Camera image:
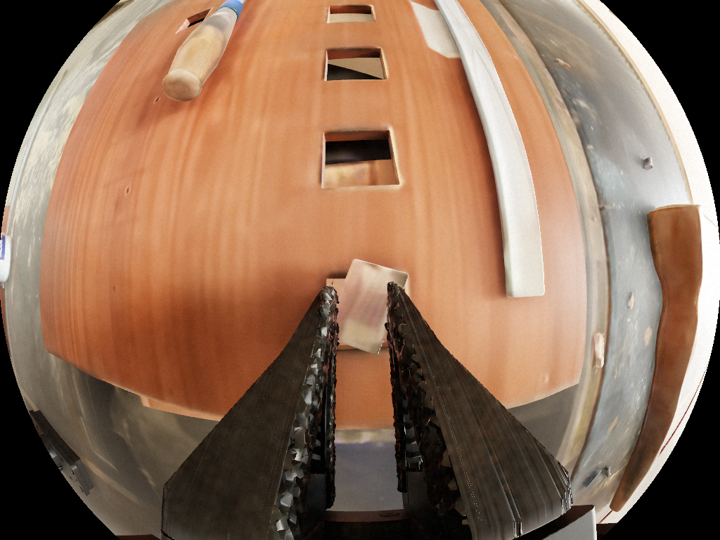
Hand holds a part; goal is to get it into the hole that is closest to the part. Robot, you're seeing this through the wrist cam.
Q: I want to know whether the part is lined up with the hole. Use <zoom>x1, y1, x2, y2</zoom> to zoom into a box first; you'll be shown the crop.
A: <zoom>250, 200, 450, 400</zoom>
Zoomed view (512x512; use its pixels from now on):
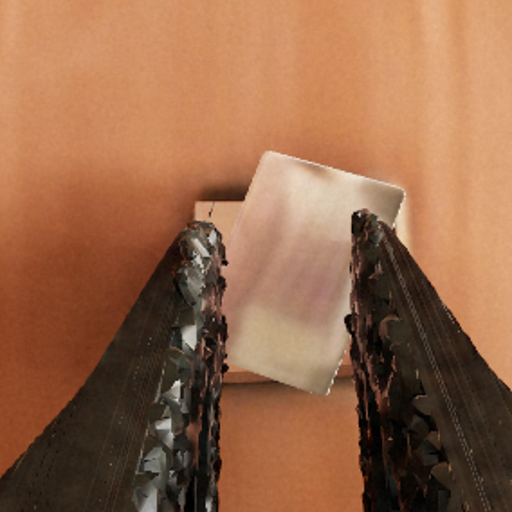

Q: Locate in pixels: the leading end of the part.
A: x=293, y=265

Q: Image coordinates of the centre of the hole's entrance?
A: x=294, y=289

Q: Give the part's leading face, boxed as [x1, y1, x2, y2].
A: [191, 137, 399, 383]

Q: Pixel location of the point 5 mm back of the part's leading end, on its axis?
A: x=294, y=272

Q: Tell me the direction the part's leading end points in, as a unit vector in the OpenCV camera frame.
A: [0.01, -0.06, 1.00]

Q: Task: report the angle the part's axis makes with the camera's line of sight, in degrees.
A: 11

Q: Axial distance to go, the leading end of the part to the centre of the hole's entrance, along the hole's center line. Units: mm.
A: Hard to tell when looking along the axis: probably 3 to 14 mm. A side view would help.

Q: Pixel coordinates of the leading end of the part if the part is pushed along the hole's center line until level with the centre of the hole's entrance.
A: x=292, y=262

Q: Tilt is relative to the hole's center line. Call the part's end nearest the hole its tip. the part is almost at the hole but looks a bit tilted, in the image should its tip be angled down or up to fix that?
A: its tip should be angled down.

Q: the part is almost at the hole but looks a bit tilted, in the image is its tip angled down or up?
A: its tip is angled up.

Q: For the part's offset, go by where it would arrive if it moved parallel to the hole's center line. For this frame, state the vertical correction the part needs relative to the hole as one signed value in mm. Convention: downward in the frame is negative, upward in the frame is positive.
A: -4 mm

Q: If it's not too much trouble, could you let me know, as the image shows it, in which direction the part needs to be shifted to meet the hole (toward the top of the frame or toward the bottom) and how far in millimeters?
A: Toward the bottom of the frame, 4 mm

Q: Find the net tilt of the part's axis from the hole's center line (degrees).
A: 7
